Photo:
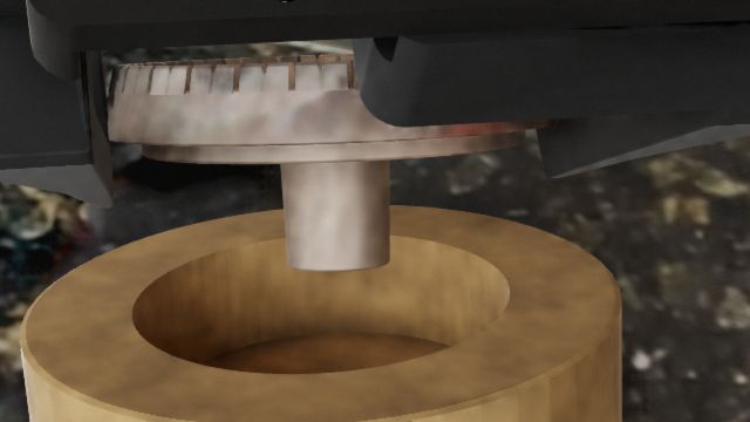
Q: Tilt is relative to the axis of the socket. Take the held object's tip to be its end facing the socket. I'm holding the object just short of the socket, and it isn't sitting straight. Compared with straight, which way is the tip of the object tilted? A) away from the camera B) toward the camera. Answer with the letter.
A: B

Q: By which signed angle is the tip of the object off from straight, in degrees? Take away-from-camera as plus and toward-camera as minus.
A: -11.7°

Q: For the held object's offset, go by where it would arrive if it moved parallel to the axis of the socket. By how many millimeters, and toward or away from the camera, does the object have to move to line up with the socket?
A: 11.3 mm away from the camera.

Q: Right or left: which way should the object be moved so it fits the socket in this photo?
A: left

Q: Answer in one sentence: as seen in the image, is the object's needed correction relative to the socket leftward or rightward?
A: Its needed correction is leftward.
